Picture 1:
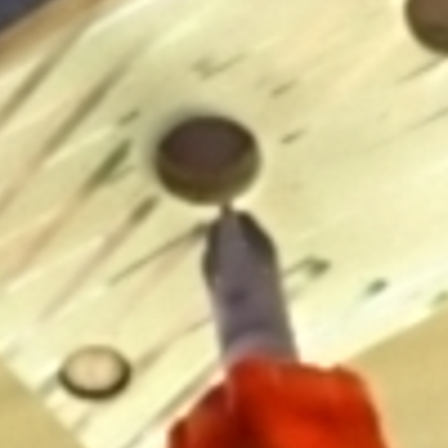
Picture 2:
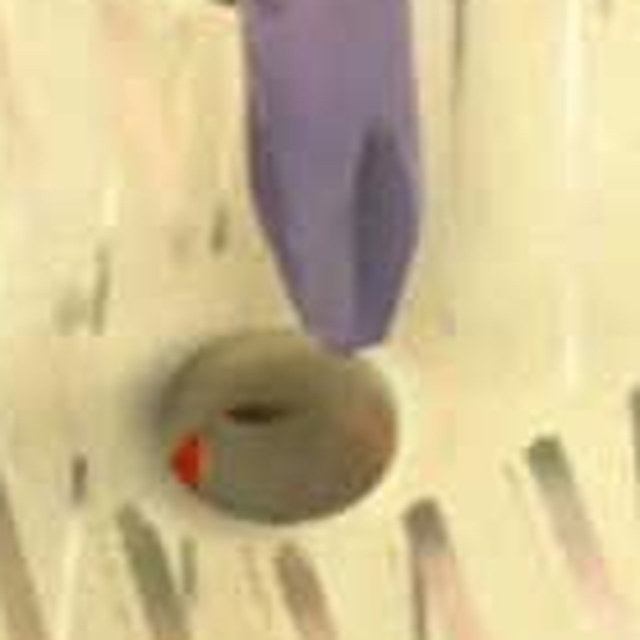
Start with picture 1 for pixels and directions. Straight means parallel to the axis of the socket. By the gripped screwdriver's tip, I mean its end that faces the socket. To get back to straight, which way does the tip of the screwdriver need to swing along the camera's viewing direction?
Toward the camera
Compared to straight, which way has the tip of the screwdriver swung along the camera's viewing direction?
Away from the camera
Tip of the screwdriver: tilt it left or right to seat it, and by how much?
Right by 2°
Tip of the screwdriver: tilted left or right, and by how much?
Left by 2°
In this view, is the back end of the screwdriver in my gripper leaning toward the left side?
No
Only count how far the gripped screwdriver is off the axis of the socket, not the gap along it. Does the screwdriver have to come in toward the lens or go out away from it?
in
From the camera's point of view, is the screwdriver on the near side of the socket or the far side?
The far side.
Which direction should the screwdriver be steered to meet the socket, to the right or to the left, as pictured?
It should be steered to the left.
